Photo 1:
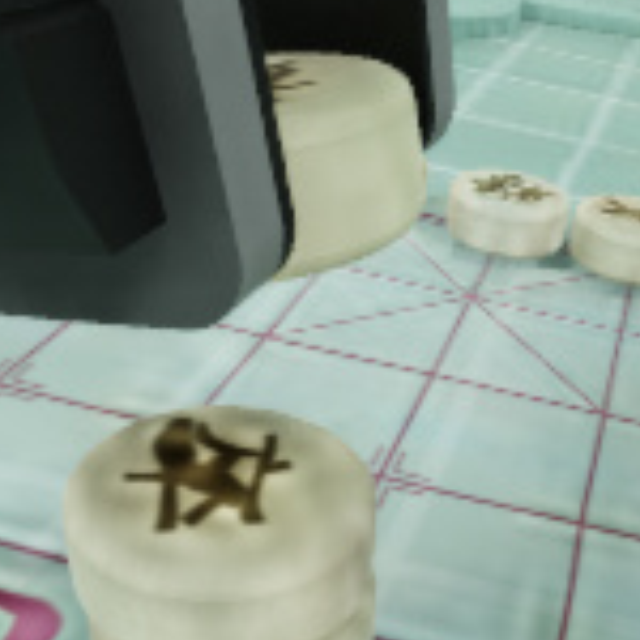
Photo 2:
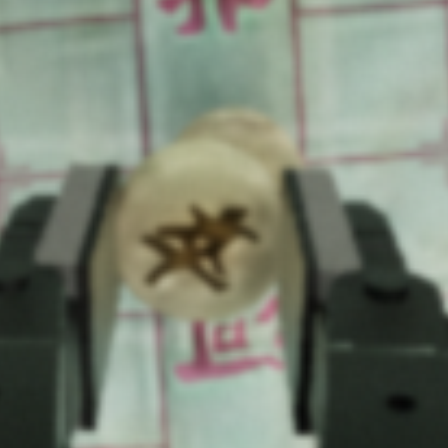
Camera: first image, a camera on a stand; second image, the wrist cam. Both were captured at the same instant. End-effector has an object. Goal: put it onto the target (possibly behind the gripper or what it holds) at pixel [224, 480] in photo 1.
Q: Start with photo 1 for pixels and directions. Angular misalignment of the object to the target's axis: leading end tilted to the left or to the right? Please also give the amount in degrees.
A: 10.3° right
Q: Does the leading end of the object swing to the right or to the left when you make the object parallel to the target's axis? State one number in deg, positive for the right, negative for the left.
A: -10.3
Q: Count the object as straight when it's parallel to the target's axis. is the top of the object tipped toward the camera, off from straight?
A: no
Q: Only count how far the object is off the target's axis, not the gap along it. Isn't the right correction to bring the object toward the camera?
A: Yes
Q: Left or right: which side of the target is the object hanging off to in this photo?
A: right
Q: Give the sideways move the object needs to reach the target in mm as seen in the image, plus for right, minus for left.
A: -3.1 mm
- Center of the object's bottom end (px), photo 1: (258, 229)
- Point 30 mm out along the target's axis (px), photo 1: (207, 103)
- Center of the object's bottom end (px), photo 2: (200, 218)
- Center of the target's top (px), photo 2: (236, 198)
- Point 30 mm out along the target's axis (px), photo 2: (241, 235)
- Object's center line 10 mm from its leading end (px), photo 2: (199, 245)
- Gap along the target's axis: 1.97 cm
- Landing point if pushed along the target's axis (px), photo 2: (201, 195)
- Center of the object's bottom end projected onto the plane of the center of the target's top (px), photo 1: (261, 445)
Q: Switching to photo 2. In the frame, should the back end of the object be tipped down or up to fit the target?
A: up
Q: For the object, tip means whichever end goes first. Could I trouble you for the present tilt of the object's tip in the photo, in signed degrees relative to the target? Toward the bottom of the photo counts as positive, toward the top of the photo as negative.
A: -11.6°
